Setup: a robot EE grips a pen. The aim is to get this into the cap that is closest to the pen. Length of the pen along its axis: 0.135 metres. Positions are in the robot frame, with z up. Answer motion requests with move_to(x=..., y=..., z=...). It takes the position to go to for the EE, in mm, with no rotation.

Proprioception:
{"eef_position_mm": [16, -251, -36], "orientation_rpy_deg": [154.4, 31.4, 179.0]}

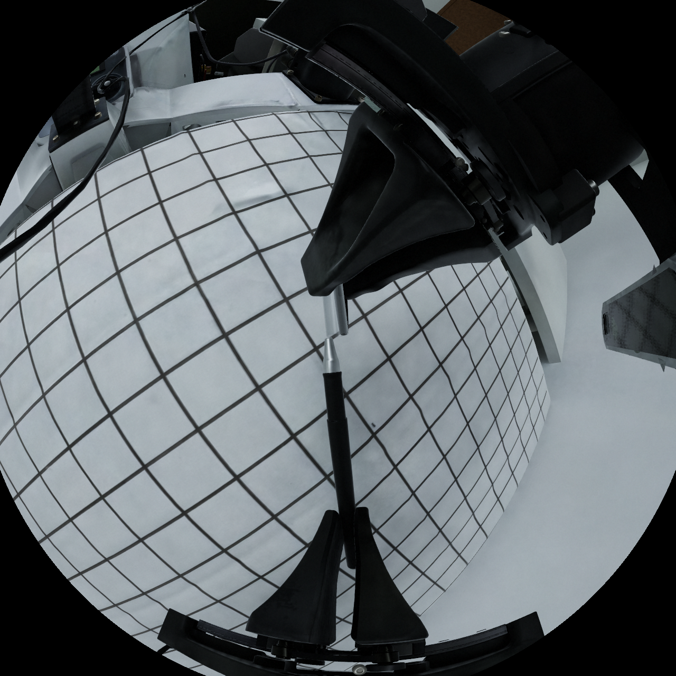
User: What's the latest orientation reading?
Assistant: [154.4, 31.4, 179.0]
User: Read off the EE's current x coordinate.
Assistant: 16
